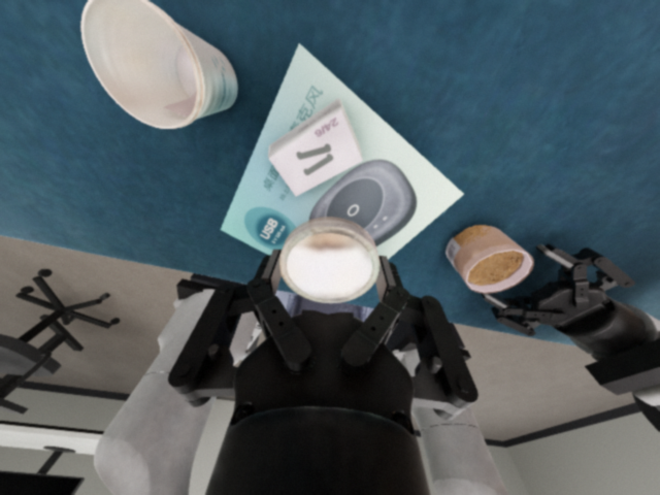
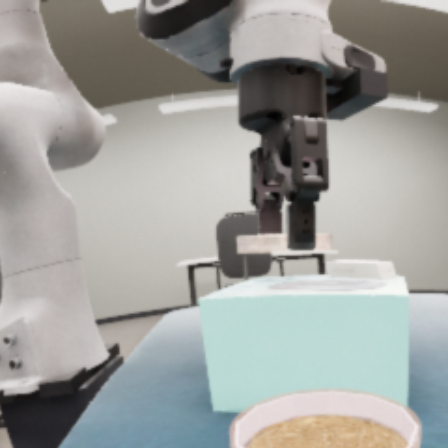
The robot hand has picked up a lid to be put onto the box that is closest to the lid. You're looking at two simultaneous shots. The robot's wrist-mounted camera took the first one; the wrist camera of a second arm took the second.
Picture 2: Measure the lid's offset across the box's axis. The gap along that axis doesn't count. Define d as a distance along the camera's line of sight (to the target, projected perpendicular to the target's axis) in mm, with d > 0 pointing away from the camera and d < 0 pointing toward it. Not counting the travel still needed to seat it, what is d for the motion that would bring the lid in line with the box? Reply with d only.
11

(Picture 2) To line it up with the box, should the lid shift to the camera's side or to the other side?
the other side

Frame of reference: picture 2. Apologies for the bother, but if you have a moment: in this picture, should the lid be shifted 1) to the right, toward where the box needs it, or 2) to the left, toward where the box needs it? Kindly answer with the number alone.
1
